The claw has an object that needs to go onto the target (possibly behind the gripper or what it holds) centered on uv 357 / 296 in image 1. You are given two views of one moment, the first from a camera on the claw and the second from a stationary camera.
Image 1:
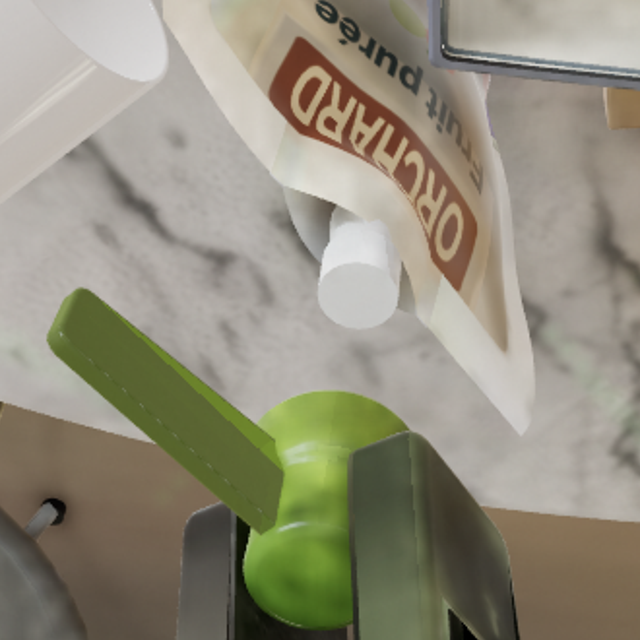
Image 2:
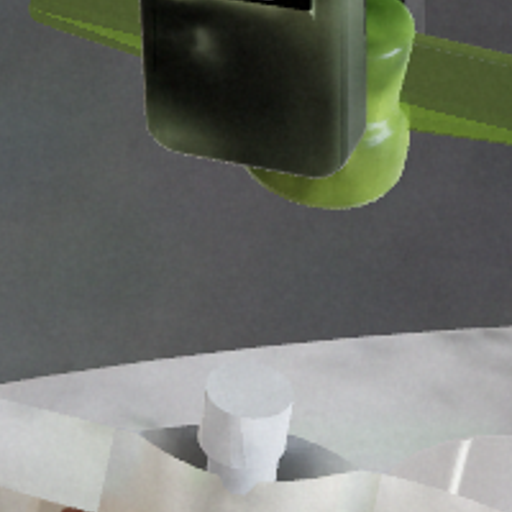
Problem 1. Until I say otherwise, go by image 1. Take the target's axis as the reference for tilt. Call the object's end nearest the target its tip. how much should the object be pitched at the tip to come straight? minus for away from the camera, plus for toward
+4.6°
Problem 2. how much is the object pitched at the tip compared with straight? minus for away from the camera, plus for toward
-4.6°
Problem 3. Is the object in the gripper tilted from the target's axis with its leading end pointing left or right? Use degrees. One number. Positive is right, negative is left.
1.3
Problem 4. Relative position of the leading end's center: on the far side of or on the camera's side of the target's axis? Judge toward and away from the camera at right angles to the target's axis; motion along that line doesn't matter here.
camera's side
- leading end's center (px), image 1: (336, 451)
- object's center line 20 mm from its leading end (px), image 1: (317, 579)
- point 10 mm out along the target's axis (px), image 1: (352, 344)
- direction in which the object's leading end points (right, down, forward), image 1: [0.02, -0.54, 0.84]
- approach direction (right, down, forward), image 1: [0.01, -0.61, 0.80]
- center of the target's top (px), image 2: (249, 389)
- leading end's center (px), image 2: (314, 165)
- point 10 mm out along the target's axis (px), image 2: (261, 320)
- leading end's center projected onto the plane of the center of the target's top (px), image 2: (274, 408)
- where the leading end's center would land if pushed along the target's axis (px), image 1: (355, 269)
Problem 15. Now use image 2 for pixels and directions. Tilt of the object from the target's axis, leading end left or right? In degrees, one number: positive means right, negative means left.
-4.0
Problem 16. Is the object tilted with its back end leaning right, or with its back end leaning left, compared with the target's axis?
right
